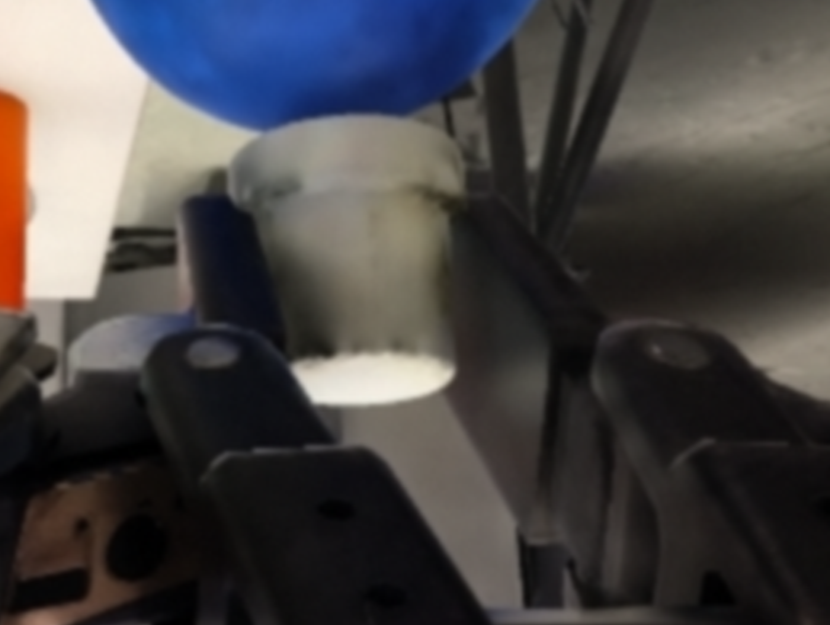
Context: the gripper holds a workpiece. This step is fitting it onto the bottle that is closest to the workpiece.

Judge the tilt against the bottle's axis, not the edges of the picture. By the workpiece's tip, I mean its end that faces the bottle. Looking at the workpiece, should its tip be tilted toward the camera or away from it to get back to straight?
toward
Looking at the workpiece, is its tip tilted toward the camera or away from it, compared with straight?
away
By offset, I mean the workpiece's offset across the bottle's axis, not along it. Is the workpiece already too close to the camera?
No
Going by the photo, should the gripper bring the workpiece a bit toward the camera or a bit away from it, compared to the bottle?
A bit toward the camera, 2 mm.
